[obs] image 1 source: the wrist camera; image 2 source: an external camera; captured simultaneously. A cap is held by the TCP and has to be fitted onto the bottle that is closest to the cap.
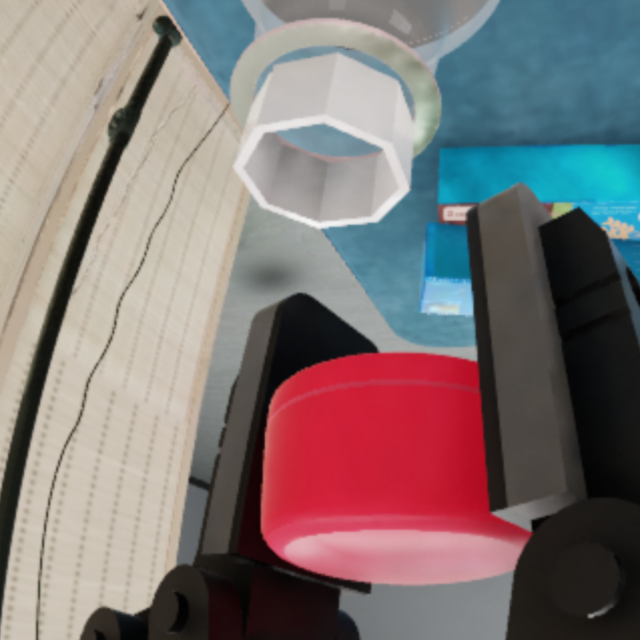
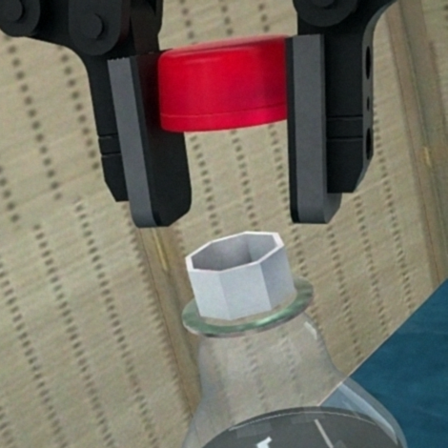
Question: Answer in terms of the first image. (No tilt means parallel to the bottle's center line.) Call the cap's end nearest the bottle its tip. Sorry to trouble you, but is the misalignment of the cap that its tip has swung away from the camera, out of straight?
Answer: Yes

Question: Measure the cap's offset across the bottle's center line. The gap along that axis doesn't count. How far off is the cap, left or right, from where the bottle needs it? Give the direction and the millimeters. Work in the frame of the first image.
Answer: 13.9 mm right

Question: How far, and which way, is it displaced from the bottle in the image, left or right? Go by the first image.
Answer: 13.9 mm right

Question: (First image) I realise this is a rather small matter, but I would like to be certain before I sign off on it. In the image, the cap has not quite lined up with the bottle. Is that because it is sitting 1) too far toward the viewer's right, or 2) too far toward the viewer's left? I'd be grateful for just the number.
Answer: 1
